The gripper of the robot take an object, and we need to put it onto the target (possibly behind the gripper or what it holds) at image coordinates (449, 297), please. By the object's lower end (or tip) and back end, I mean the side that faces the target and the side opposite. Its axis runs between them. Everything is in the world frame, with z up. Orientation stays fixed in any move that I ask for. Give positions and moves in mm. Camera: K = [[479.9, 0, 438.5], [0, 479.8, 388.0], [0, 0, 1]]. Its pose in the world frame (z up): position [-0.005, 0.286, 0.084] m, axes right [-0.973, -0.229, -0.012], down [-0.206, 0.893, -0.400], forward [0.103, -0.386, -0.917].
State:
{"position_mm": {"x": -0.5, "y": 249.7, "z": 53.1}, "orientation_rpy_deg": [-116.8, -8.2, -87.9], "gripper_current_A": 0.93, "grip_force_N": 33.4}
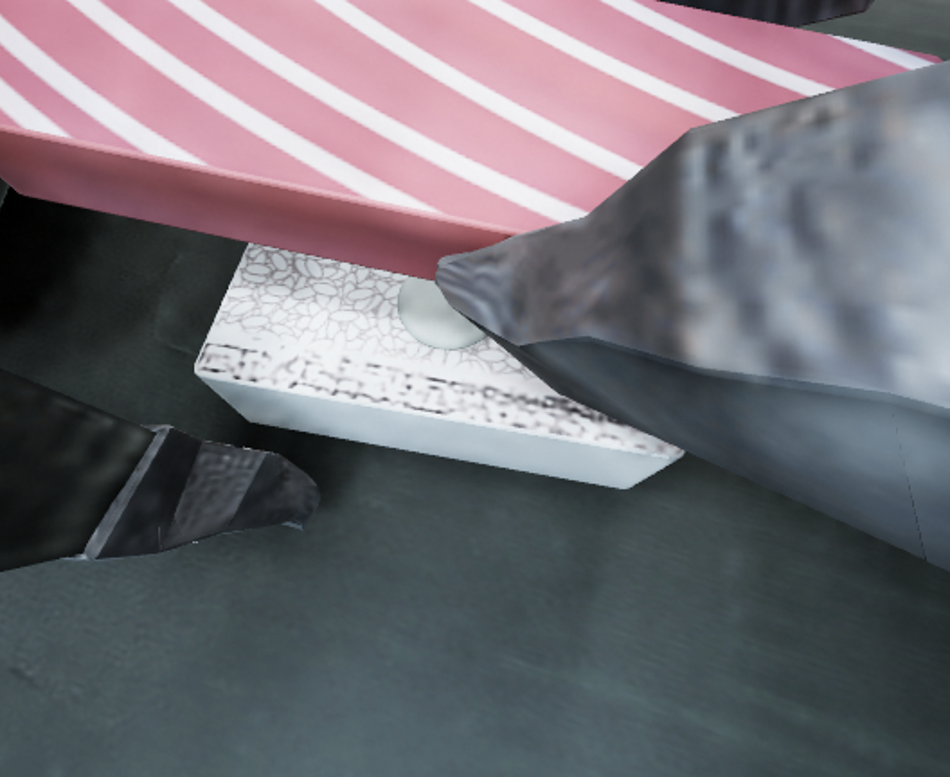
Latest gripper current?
0.93 A
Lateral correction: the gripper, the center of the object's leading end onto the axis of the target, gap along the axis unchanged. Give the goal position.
{"x": 0.0, "y": 246.7, "z": 53.1}
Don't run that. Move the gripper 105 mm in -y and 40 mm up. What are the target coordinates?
{"x": -0.5, "y": 144.7, "z": 93.1}
